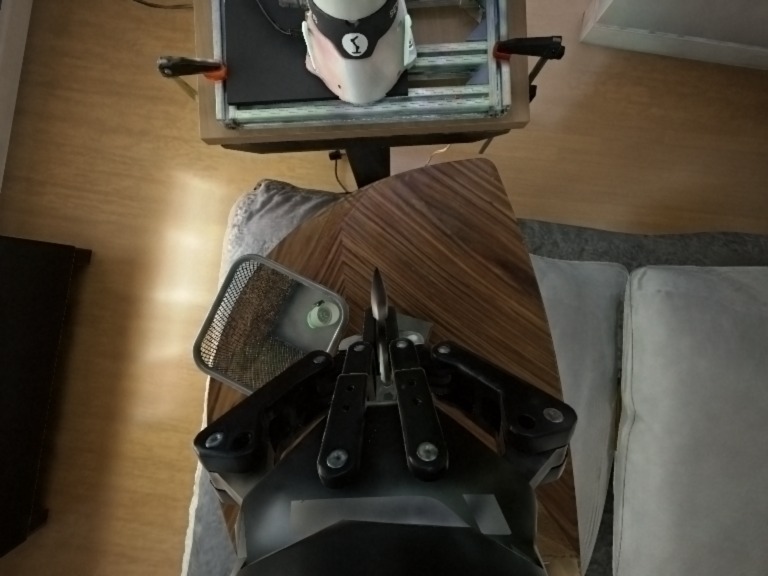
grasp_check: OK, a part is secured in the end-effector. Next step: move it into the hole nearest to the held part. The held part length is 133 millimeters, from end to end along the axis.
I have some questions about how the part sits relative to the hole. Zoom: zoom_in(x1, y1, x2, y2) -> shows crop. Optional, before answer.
zoom_in(340, 330, 440, 430)
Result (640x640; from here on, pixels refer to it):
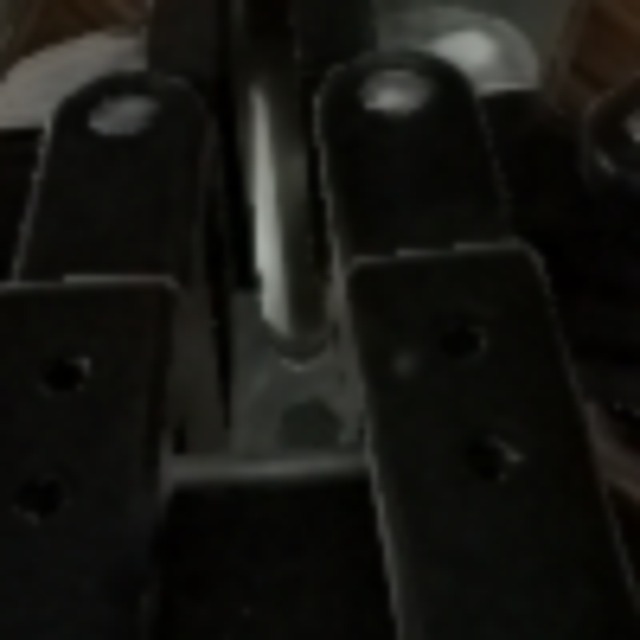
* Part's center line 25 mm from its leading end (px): (293, 258)
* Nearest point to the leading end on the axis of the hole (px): (303, 368)
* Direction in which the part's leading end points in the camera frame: [0.05, 0.65, 0.76]
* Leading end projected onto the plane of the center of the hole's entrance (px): (308, 410)
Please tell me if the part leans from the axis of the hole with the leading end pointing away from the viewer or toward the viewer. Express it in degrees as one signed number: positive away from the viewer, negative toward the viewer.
1
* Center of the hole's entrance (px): (309, 432)
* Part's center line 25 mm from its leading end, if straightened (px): (293, 256)
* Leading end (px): (302, 346)
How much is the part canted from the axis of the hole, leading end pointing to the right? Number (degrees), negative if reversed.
0
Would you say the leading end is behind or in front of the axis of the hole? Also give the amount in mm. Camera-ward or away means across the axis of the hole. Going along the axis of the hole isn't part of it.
3.0 mm behind
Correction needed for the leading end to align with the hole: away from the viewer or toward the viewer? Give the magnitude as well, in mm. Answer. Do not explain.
3.0 mm toward
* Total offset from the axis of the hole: 3.0 mm
